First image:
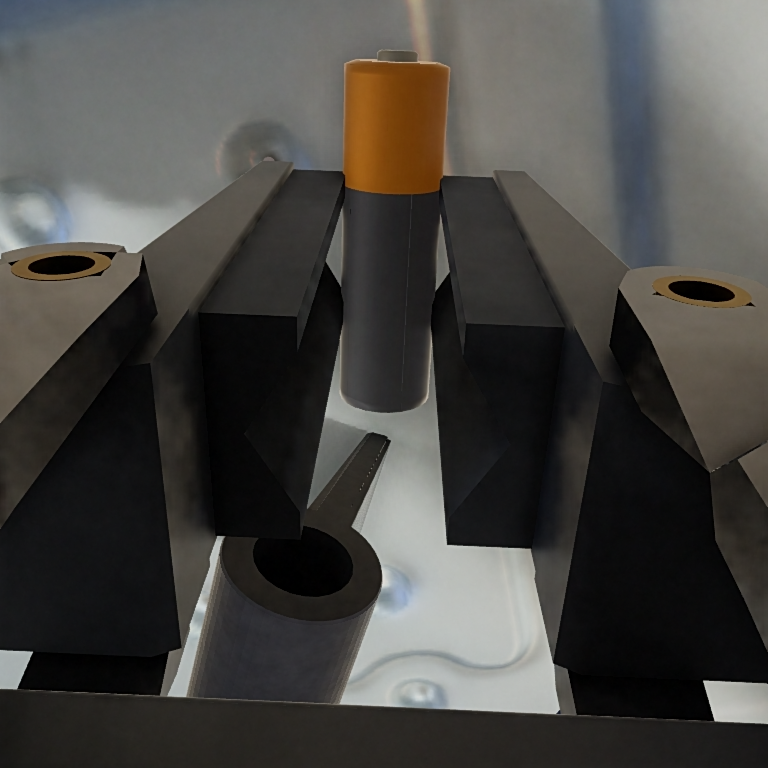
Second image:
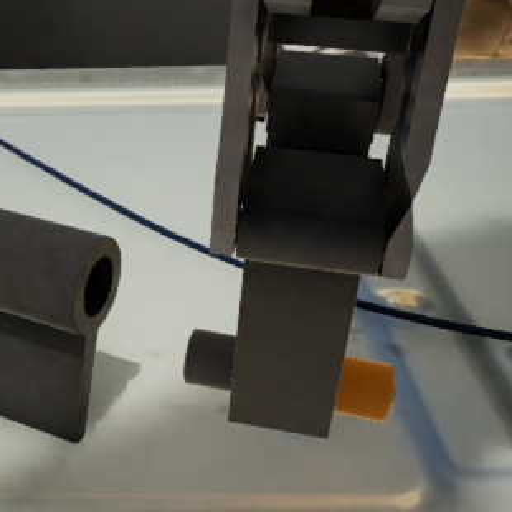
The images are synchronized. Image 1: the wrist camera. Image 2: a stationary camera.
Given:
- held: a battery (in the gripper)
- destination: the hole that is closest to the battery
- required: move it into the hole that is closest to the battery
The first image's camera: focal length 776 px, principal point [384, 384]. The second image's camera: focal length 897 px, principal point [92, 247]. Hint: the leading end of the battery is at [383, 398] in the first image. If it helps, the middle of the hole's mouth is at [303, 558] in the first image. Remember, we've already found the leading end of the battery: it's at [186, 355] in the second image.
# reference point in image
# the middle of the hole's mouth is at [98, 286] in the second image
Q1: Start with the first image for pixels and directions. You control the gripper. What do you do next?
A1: Swing the battery's rear end 14 deg to the right, pivoting on its leading end. Move the battery 4.7 mm to the left and 9.4 mm nearer to the camera. Then slide it straight in.
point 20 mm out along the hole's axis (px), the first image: [332, 460]
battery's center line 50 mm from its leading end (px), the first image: [397, 54]
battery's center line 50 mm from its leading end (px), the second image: [392, 394]
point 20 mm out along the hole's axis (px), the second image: [168, 306]
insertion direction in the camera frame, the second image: [-0.88, -0.23, 0.41]
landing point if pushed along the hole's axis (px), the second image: [89, 325]
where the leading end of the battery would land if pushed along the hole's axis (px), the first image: [341, 532]
